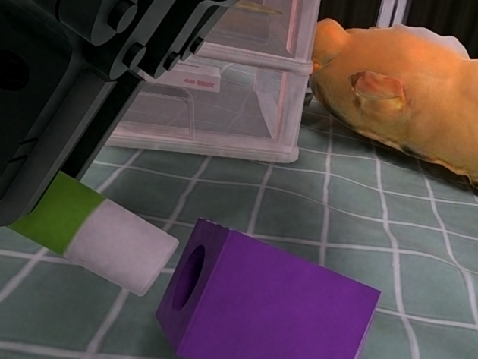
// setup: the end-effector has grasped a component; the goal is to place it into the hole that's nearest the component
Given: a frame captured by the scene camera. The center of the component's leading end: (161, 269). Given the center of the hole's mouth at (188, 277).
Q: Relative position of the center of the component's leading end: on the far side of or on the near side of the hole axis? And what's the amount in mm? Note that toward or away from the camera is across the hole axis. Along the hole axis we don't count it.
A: 0 mm
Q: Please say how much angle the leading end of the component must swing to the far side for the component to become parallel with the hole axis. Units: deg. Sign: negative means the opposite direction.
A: 10
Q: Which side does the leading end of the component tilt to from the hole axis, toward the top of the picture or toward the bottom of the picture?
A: Down
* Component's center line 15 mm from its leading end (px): (102, 236)
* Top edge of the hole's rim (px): (202, 244)
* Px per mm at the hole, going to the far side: 1.0
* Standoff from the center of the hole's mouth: 7 mm
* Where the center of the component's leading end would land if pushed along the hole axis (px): (188, 278)
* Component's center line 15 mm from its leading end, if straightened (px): (96, 247)
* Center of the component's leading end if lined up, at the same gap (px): (161, 269)
